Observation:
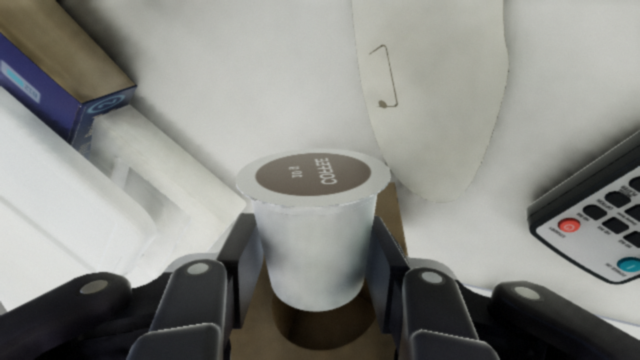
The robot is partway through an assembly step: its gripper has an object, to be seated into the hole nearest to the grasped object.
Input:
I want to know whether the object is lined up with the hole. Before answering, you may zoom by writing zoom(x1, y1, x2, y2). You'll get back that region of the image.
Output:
zoom(200, 30, 530, 360)
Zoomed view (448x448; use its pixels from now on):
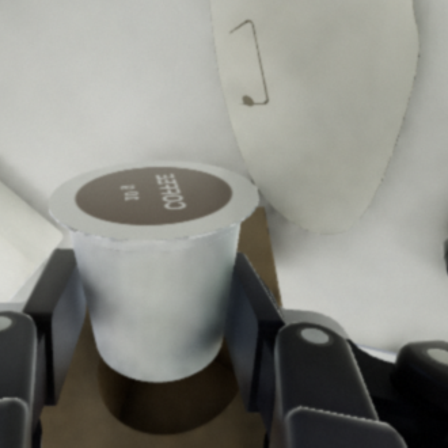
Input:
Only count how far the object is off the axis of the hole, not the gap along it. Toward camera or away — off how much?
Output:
5.7 mm away from the camera.
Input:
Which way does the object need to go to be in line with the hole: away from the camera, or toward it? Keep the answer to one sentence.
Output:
It needs to go toward the camera.
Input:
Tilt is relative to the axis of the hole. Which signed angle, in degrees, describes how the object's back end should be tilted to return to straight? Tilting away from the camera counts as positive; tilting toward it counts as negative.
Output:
-6°
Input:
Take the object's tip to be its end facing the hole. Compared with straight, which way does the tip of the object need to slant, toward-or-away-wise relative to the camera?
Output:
Away from the camera
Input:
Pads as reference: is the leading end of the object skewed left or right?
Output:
right
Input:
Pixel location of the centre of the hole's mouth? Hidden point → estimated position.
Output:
(169, 359)
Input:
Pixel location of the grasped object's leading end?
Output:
(159, 332)
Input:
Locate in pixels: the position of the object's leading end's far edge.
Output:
(149, 295)
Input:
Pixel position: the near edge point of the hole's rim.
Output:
(189, 430)
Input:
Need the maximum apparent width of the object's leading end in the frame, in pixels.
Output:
127 px
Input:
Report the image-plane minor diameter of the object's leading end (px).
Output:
89 px
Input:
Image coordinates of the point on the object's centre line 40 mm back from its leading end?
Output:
(154, 207)
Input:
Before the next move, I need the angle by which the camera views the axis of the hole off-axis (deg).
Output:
38°
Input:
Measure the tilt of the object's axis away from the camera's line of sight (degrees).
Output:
49°
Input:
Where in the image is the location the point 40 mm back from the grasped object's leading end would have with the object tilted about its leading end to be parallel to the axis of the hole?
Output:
(129, 220)
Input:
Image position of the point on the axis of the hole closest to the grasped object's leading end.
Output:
(166, 347)
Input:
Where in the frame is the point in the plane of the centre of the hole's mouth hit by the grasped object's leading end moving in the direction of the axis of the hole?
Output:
(162, 344)
